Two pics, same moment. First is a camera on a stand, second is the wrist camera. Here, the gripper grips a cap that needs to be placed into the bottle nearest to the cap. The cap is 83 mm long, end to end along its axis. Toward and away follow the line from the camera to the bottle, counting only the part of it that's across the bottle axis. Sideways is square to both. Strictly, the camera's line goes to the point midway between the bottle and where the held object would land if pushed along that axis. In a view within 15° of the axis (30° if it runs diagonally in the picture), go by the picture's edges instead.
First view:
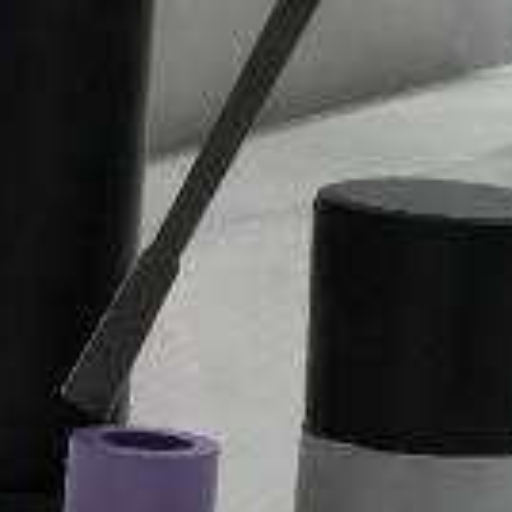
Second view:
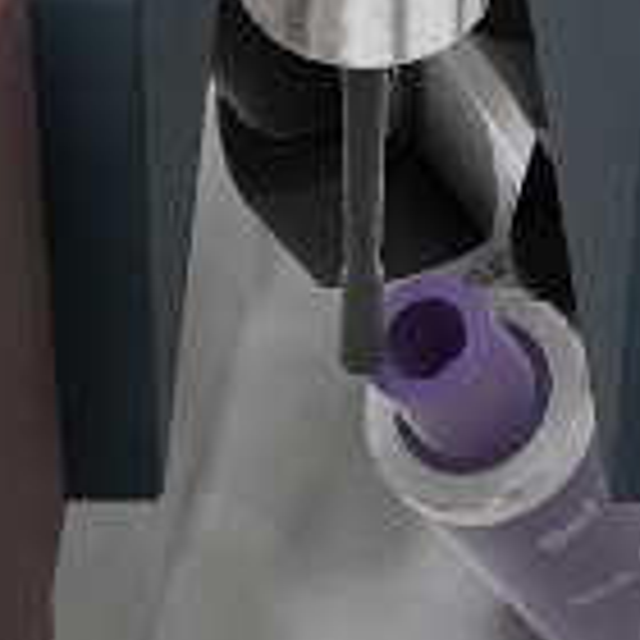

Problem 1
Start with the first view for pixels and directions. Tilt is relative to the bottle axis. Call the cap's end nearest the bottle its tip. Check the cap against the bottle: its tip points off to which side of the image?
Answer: Left
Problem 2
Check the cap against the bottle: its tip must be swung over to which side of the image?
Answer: Right
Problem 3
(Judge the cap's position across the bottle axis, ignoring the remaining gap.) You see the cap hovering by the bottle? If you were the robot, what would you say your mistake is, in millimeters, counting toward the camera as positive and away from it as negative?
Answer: +1 mm
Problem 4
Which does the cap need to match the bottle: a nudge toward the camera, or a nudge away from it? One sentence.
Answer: It needs a nudge away from the camera.
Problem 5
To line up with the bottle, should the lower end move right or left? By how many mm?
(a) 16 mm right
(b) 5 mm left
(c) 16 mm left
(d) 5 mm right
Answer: d
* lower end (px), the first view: (84, 404)
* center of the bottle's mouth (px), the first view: (145, 441)
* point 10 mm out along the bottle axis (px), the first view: (156, 307)
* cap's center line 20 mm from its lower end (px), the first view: (211, 166)
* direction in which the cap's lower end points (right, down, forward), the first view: [-0.45, 0.86, 0.24]
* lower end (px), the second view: (362, 354)
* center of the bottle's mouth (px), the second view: (425, 338)
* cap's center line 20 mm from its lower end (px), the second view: (363, 214)
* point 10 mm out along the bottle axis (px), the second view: (378, 282)
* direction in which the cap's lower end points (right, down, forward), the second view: [0.00, 0.68, 0.73]
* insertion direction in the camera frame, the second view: [0.39, 0.59, 0.70]
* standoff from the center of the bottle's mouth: 2 mm
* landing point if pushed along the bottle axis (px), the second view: (374, 367)
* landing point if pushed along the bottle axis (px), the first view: (81, 438)
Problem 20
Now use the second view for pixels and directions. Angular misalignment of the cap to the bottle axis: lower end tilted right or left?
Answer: left
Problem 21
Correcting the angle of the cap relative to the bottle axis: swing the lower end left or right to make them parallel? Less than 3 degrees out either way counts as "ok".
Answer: right
